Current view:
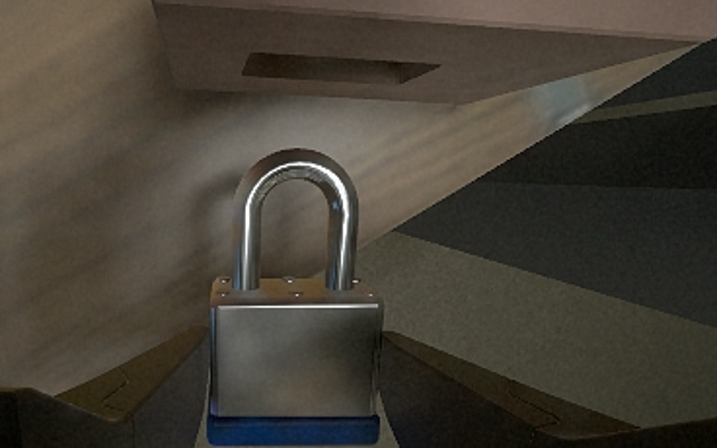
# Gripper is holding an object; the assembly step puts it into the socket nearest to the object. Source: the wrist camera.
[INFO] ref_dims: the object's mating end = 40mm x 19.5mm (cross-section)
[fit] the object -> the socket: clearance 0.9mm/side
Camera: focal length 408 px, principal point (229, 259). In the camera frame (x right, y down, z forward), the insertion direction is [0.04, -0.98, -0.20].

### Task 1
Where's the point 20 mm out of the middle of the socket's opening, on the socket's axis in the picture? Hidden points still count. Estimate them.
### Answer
(325, 158)

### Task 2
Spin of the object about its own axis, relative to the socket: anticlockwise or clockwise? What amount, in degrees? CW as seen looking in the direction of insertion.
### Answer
Anticlockwise, 4°

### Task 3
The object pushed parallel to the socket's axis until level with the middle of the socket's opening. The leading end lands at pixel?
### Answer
(303, 62)

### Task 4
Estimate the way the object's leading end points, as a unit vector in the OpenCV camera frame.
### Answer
[0.00, -0.98, -0.21]

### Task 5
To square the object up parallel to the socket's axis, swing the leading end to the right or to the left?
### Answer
Right

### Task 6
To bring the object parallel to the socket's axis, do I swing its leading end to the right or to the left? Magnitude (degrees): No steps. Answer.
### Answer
Right, 2°

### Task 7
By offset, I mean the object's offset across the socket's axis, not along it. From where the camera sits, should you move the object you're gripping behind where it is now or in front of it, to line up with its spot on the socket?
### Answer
Behind

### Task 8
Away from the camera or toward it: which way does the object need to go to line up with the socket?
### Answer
away

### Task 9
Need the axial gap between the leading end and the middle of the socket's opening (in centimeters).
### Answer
1.81 cm

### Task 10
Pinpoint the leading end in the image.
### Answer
(297, 147)

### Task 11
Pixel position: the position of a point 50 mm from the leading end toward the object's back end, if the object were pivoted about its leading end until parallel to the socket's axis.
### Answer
(283, 351)

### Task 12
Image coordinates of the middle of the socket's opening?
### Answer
(333, 70)

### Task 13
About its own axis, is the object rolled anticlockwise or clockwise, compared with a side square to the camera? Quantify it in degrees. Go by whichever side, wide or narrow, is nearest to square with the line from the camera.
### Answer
Clockwise, 10°
